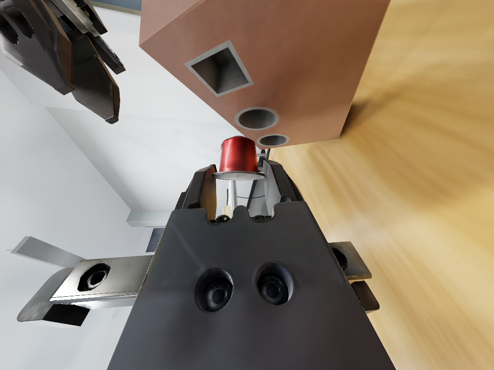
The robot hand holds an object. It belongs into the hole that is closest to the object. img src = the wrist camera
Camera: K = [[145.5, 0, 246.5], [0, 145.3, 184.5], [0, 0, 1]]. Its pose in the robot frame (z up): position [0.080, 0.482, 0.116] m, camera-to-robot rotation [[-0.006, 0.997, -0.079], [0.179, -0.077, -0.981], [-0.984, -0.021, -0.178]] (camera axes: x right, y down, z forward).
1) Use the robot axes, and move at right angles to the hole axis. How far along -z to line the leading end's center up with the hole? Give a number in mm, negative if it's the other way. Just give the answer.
14
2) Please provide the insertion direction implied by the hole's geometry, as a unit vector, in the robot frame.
[-1.00, 0.00, 0.00]
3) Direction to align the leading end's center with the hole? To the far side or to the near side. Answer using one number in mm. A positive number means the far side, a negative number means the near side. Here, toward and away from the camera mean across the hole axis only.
6
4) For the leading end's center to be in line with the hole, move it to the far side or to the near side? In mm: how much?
far side, 6 mm
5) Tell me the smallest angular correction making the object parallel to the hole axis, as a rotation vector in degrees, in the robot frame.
[0, 0, 0]
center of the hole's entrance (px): (256, 120)
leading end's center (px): (238, 138)
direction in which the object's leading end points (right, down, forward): [0.00, -1.00, 0.08]
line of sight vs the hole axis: 61 degrees
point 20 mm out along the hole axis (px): (256, 145)
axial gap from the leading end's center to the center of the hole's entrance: 17 mm
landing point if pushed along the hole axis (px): (239, 115)
